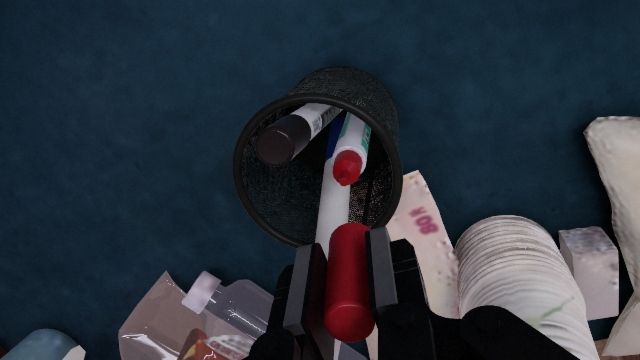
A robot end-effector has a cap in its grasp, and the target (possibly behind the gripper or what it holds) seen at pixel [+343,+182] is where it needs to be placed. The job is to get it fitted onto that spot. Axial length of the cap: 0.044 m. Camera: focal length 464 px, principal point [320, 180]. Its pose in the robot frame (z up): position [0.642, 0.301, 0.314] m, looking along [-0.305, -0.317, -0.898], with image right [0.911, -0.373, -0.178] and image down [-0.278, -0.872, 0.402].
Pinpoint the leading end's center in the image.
[353, 243]
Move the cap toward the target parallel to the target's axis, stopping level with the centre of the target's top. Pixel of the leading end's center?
[362, 201]
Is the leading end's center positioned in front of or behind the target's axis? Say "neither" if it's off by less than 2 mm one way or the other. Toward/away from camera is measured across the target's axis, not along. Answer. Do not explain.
behind
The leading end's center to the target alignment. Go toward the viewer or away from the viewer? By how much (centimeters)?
toward, 0.63 cm
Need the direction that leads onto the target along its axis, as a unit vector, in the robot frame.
[0.00, 0.00, -1.00]
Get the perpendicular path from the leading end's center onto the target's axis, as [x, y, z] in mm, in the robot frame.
[-4.7, 10.7, 0.0]
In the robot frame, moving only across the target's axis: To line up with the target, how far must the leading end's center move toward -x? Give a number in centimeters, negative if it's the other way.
0.47
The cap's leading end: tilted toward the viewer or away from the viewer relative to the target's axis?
away
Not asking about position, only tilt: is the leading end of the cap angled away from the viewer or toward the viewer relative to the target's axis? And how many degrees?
away, 2°
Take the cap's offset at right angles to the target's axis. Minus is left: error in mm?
9.9 mm
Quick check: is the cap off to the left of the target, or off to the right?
It's off to the right.
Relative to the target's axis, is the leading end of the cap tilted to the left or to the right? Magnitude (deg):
left, 4°
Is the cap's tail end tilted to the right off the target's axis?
yes
